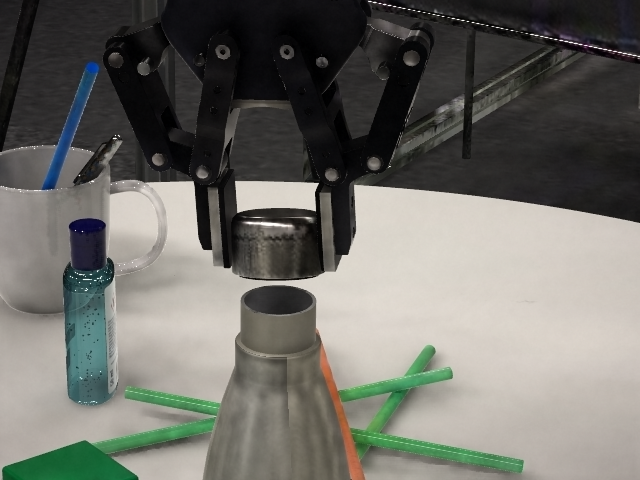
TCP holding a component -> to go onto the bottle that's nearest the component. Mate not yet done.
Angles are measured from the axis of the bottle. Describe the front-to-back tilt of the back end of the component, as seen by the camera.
Leaning away from the camera
